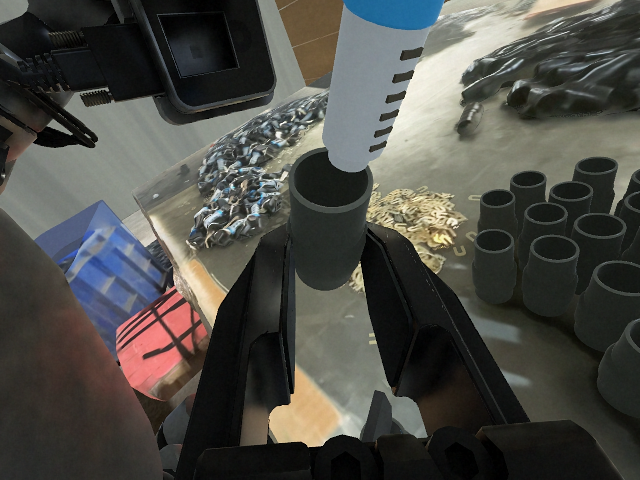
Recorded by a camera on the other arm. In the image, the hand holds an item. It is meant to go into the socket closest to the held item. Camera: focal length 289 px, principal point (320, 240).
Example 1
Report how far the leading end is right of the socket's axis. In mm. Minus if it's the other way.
3.7
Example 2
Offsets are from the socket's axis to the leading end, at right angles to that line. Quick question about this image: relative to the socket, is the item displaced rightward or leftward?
It's displaced rightward.
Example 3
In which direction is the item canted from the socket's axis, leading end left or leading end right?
Left
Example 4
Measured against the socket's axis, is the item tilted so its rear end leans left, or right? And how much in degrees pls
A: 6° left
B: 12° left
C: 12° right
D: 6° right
D
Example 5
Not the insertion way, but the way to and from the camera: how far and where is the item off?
4.6 mm too far from the camera
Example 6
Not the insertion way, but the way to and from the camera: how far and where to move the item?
4.6 mm closer to the camera
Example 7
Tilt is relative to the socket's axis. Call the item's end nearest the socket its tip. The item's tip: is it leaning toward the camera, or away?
toward
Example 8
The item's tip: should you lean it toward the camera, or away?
away
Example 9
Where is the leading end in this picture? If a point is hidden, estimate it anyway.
(348, 158)
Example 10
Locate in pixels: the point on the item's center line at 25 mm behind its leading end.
(379, 44)
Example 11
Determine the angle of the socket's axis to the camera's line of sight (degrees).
43°
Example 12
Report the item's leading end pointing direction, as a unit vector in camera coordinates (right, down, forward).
[-0.14, 0.56, 0.82]
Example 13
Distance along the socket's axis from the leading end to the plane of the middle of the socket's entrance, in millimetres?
1.8 mm
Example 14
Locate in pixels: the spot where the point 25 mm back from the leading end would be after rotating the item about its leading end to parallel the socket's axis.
(364, 48)
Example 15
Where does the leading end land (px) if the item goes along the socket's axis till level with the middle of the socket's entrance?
(347, 163)
